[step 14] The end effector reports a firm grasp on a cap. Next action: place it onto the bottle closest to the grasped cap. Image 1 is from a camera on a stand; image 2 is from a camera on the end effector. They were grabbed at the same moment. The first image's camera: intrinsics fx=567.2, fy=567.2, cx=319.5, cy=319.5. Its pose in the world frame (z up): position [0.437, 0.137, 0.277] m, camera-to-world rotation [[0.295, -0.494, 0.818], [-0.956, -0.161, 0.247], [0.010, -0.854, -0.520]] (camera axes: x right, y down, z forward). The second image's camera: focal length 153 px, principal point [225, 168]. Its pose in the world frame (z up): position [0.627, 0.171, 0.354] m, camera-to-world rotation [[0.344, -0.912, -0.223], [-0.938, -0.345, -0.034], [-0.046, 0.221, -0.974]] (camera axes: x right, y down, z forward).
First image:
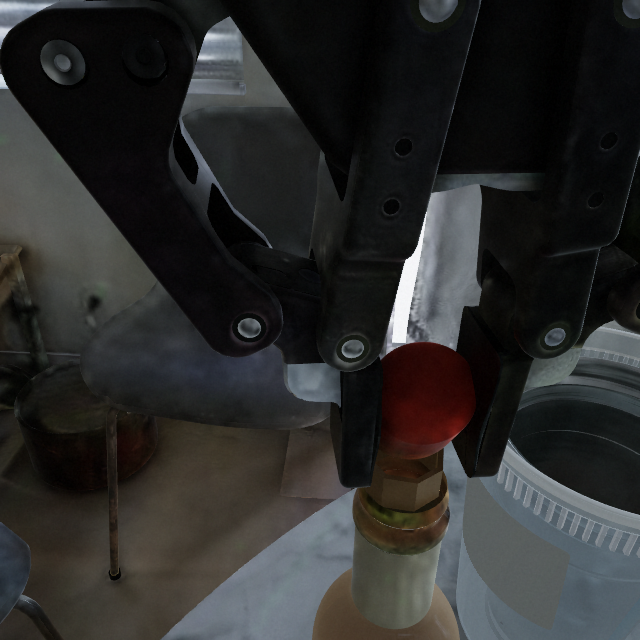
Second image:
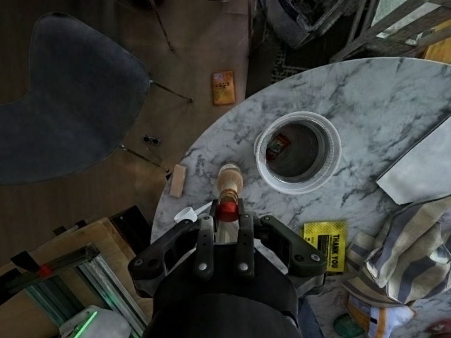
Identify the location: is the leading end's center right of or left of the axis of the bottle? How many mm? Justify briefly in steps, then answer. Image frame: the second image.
Leading end at [227, 207], bottle at [227, 203]
Gap along the axis ≈ 13.1 mm
Pushed straight on, it lands at [228, 202]
Its miss has a component of 0.4 px right
Scale that way ≈ 0.78 px/mm
Offset = 0.4 / 0.78 = 0.5 mm
So: 0.5 mm right

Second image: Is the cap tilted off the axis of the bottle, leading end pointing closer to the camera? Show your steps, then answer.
If it were straight, the cap would be seen about 27° from end-on
It's seen about 58° from end-on
Its tail end leans 58 - 27 = 31° farther from the camera, so its leading end points closer to the camera
So: Yes

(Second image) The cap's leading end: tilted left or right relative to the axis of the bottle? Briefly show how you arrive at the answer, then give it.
Leading end at [227, 207]
10 mm back along its center line: [227, 215]
If it were straight, that would be at [227, 211]
The difference has a component of 0.4 px right
At about 0.88 px/mm, that's 0.4 / 0.88 = 0.5 mm
Its tail end leans asin(0.5 / 10) = 3° that way, so its leading end points left
So: Left
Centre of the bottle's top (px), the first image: [403, 452]
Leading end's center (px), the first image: [410, 409]
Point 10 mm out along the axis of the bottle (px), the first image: [407, 422]
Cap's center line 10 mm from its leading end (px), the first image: [418, 395]
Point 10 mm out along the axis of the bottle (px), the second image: [227, 207]
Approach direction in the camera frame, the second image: [0.05, -0.22, 0.97]
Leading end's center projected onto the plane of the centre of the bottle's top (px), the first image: [405, 449]

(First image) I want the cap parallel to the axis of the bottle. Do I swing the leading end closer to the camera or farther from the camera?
Closer

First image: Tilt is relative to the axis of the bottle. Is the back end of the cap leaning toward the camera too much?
Yes
